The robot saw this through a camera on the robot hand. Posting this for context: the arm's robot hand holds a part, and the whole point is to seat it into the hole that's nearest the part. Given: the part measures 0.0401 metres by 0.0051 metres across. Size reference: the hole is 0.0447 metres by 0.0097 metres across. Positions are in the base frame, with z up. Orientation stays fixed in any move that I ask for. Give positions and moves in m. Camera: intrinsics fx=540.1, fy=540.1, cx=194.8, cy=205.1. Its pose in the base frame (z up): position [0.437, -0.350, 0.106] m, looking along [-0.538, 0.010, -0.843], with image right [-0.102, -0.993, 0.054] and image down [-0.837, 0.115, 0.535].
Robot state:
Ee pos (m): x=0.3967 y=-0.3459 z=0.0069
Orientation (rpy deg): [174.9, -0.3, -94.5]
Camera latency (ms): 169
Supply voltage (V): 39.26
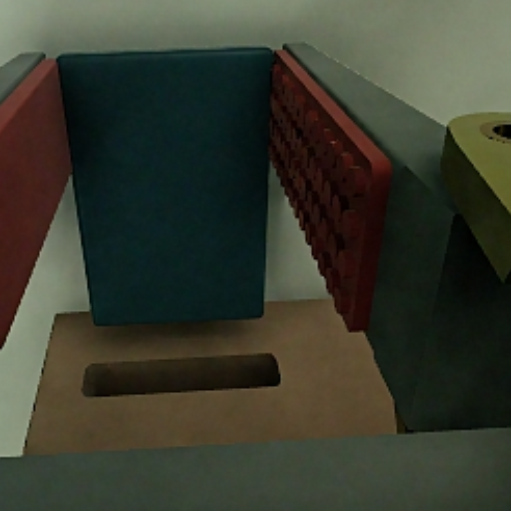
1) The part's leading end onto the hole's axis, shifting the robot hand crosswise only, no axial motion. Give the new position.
x=0.3967 y=-0.3459 z=0.0171
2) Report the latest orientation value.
[174.9, -0.3, -94.5]
